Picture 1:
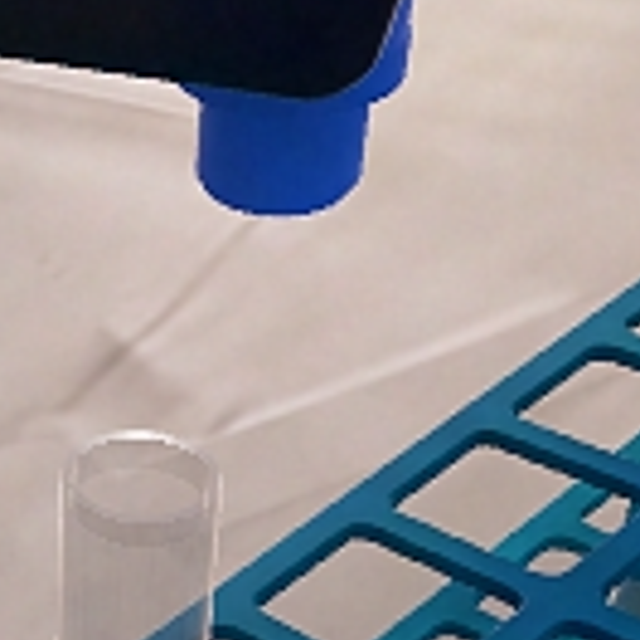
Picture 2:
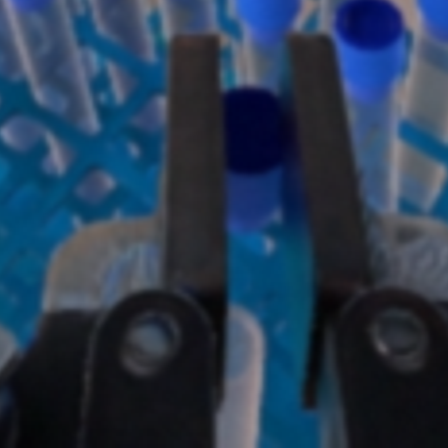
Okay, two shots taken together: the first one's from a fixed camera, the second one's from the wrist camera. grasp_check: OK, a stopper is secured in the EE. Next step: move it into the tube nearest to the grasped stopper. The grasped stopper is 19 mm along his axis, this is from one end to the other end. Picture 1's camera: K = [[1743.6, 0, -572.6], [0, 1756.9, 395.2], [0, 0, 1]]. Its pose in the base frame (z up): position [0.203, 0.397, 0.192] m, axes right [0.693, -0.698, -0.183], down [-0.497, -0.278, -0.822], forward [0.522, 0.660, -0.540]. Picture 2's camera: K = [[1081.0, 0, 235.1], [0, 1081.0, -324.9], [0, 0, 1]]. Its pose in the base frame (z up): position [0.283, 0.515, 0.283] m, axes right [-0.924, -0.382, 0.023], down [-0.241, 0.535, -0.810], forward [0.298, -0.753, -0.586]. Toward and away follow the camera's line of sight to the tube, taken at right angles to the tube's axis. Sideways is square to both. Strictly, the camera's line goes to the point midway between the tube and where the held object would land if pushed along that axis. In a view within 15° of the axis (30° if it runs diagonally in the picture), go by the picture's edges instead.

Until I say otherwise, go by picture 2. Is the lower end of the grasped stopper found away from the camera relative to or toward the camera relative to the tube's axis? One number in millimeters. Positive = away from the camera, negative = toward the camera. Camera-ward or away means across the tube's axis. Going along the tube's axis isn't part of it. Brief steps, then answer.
Picture 2: bottom at x=243, y=202, tube at x=225, y=343
Picture 1: bottom at x=275, y=184, tube at x=140, y=476
Let g be the gap along the axis, d the offset away from picture 2's camera, and s the offset to the right in picture 2
s ≈ 1.8 mm
In picture 2 it looks 17.3 mm out along the axis: 0.38 g + 0.92 d - 0.01 s = 17.3
In picture 1 it looks 19.9 mm out along the axis: 0.8 g - 0.05 d - 0.6 s = 19.9
Solving: g = 26.7 mm, d = 7.8 mm
Answer: +7.8
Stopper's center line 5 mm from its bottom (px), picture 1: x=282, y=116
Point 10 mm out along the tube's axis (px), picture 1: x=145, y=369
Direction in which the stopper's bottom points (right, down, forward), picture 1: [0.18, 0.82, 0.55]
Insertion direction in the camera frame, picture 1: [0.18, 0.82, 0.54]
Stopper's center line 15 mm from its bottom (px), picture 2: x=247, y=144
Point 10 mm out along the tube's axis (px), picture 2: x=226, y=313
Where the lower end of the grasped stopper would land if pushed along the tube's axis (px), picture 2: x=239, y=291
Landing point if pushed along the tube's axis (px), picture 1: x=247, y=502
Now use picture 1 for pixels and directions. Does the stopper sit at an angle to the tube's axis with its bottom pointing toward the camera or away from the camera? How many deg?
0°
